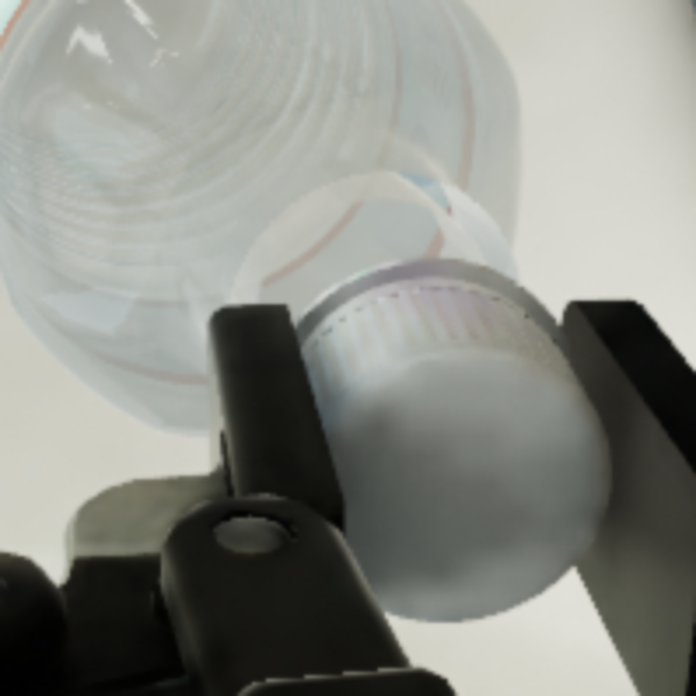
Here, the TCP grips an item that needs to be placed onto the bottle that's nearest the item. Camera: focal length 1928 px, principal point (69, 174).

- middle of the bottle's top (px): (375, 318)
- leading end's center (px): (418, 399)
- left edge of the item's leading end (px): (262, 399)
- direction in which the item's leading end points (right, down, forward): [-0.01, -0.34, 0.94]
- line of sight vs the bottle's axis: 26°
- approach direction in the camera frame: [-0.14, -0.26, 0.96]
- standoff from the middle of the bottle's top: 3.6 mm
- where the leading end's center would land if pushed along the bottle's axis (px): (406, 384)
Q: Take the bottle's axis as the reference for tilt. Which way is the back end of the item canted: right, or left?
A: It's canted left.
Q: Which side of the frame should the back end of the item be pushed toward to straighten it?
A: Right
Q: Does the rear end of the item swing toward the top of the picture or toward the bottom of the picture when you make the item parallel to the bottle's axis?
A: up
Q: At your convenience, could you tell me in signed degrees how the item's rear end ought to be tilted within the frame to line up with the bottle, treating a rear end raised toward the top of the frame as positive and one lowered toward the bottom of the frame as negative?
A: +4°
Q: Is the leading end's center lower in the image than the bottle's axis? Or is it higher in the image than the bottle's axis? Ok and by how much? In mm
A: lower, 6.4 mm
